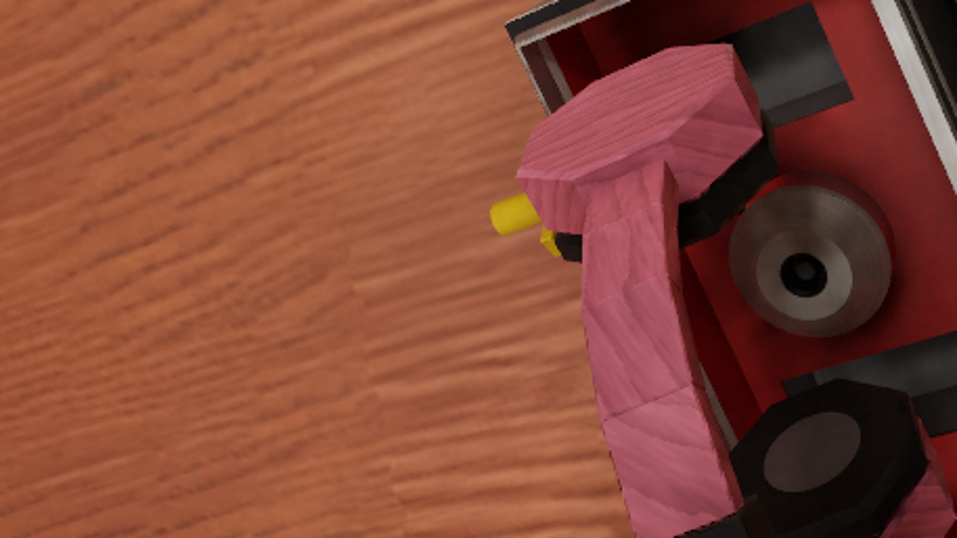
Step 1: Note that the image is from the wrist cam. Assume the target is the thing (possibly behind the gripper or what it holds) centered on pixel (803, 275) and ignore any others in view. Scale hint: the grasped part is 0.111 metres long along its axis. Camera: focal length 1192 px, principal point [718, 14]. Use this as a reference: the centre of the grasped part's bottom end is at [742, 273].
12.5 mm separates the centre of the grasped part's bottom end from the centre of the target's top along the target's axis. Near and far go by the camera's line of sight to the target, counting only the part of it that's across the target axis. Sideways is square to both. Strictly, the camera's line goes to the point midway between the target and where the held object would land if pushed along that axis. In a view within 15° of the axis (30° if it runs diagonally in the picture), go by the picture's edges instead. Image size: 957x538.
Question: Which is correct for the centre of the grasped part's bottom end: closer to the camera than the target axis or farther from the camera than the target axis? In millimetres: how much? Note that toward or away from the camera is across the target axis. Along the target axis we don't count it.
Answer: 0.8 mm closer

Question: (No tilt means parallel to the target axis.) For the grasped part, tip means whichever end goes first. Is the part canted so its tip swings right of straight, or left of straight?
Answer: Left

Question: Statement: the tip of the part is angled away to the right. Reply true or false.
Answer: false

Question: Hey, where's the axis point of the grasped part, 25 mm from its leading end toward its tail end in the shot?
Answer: [747, 338]

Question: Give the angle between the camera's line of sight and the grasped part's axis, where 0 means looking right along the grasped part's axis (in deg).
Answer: 30.5

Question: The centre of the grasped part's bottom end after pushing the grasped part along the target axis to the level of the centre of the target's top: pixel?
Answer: [755, 248]

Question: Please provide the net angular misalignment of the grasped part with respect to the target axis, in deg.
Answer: 15.5
